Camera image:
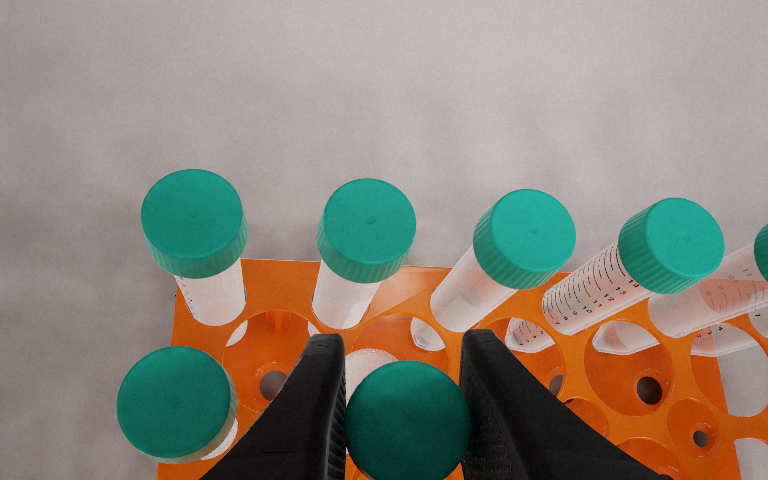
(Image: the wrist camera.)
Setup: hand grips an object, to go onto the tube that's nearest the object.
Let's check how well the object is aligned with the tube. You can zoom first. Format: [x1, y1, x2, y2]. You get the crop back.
[300, 220, 560, 480]
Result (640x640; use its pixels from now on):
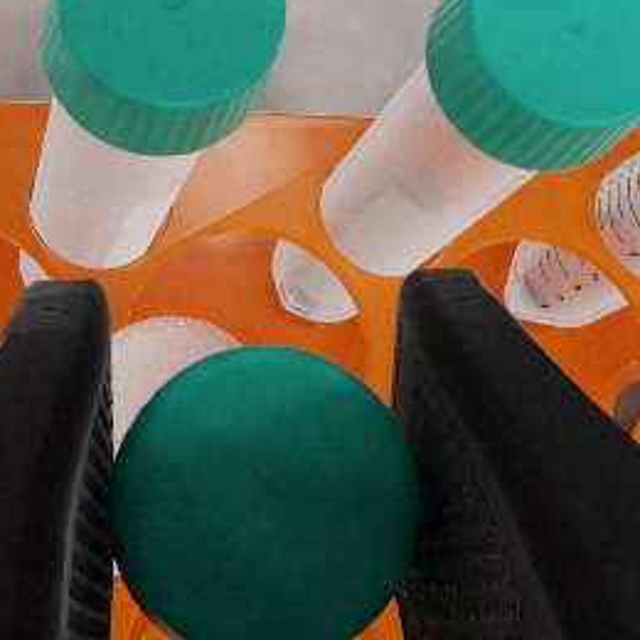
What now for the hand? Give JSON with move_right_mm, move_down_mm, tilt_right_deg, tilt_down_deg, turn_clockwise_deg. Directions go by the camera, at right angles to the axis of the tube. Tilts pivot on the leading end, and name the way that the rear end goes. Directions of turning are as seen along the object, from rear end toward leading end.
{"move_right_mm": -4.6, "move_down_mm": -7.2, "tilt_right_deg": 8, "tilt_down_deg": -3, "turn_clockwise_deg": 0}
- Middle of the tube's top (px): [173, 421]
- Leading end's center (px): [258, 507]
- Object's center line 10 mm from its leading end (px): [266, 500]
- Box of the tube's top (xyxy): [66, 317, 276, 533]
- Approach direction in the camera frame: [-0.16, 0.36, 0.92]
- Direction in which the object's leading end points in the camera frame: [-0.02, 0.32, 0.95]
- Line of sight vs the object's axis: 4°
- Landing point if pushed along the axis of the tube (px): [233, 518]
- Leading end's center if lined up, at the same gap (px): [193, 402]
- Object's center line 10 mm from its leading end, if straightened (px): [288, 493]
